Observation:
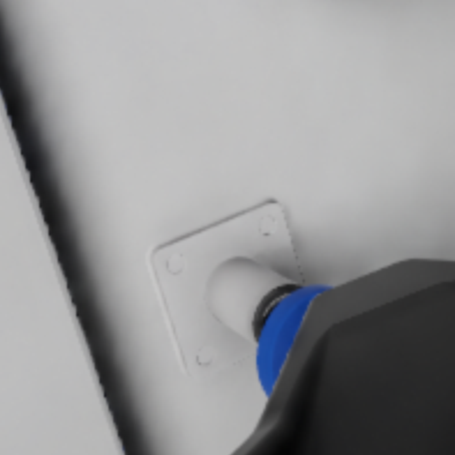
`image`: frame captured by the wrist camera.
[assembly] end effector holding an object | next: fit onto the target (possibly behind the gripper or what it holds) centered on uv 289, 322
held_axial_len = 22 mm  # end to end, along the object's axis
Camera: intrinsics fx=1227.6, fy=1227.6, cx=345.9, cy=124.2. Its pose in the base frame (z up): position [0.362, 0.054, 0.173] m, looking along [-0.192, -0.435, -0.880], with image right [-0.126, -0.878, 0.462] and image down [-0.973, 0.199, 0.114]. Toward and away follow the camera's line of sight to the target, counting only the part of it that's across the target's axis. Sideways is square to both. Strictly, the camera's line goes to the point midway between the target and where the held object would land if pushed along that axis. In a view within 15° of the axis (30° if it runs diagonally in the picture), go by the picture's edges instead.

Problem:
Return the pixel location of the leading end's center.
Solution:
(312, 350)

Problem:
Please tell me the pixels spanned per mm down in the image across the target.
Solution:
9.1

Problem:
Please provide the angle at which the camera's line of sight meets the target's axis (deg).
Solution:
29 degrees

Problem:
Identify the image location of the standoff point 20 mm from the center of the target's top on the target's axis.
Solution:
(375, 375)

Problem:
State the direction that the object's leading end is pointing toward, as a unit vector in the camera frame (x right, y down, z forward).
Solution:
[-0.55, -0.04, 0.83]

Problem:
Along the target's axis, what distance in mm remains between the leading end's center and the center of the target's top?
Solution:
4 mm

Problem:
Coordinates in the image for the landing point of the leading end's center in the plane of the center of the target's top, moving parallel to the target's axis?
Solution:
(296, 339)

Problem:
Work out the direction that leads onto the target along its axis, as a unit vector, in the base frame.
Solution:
[0.00, 0.00, -1.00]

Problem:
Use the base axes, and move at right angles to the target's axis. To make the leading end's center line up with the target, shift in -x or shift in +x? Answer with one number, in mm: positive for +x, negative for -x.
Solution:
2

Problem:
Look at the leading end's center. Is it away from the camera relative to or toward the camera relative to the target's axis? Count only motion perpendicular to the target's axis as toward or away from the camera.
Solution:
away

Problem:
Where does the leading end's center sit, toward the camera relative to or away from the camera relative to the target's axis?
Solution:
away

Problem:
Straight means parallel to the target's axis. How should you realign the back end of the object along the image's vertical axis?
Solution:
Tilt it down

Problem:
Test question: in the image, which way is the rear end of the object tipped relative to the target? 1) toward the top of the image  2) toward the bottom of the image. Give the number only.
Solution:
1

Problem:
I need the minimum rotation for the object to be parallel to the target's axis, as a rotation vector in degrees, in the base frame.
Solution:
[-7, -3, 0]

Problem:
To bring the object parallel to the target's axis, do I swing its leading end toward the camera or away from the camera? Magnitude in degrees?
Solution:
away, 3 degrees

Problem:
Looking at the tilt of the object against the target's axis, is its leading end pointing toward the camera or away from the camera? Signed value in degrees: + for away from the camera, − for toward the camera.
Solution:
-3

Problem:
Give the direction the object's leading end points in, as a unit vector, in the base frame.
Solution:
[-0.05, 0.11, -0.99]

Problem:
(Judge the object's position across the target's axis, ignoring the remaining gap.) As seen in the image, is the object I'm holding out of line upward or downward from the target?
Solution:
downward

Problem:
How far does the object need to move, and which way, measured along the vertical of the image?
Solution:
1 mm toward the top
